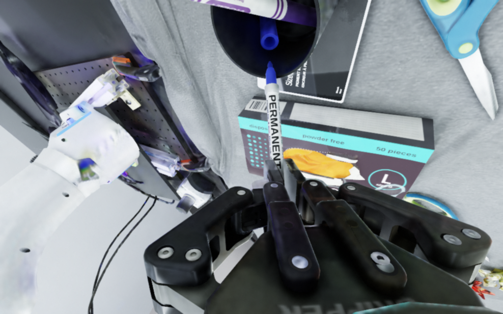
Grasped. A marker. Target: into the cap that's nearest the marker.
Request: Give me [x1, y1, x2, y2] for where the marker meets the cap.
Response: [210, 0, 310, 100]
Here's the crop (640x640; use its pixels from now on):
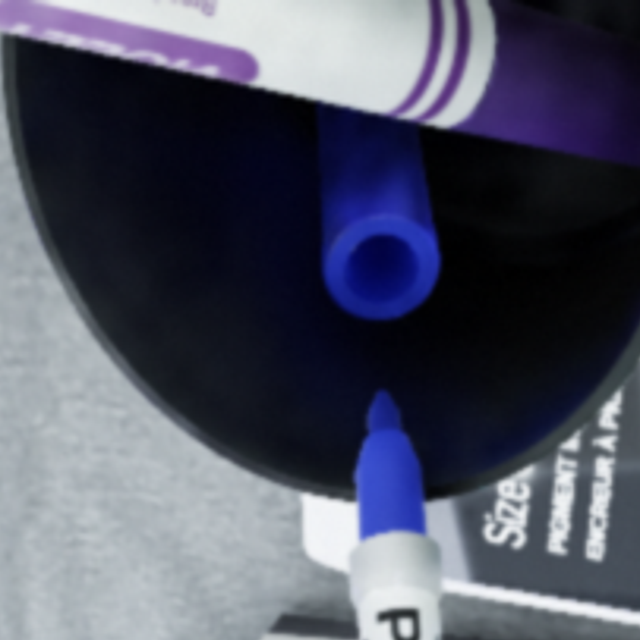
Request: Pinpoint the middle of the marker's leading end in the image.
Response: (382, 393)
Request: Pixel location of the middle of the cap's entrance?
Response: (381, 269)
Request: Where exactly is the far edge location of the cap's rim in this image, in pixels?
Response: (384, 301)
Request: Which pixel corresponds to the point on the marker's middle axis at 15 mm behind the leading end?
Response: (389, 498)
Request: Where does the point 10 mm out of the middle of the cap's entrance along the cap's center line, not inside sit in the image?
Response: (386, 314)
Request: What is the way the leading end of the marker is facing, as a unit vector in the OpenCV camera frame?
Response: [-0.05, -0.97, 0.22]
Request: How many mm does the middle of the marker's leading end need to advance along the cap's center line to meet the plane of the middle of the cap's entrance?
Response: 26 mm
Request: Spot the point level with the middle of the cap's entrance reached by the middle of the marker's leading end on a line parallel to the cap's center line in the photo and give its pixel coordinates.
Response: (370, 271)
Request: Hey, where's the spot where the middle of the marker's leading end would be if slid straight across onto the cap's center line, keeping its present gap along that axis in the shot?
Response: (394, 391)
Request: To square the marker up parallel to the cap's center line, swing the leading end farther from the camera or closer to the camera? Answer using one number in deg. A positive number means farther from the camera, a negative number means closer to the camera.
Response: 18
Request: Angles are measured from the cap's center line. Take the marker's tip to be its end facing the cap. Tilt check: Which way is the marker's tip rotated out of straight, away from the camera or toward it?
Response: The tip is rotated 18° toward the camera.
